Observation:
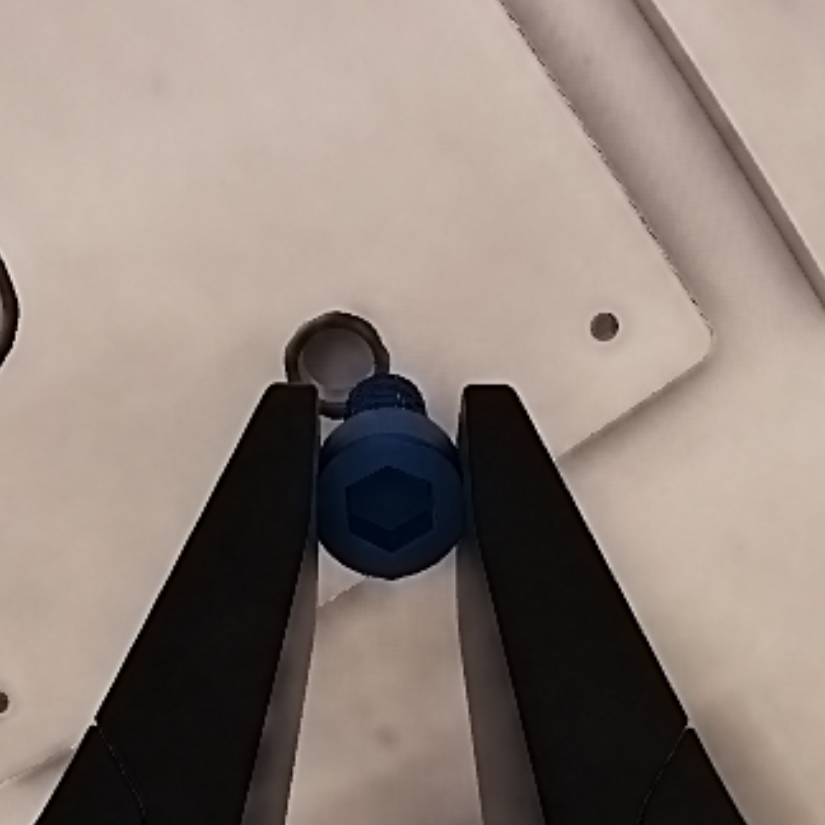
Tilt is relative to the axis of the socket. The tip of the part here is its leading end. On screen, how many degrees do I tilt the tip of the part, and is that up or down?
5.4°, down

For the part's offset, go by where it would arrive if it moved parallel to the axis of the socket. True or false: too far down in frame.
True

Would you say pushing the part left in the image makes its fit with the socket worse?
No

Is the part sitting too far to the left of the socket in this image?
No
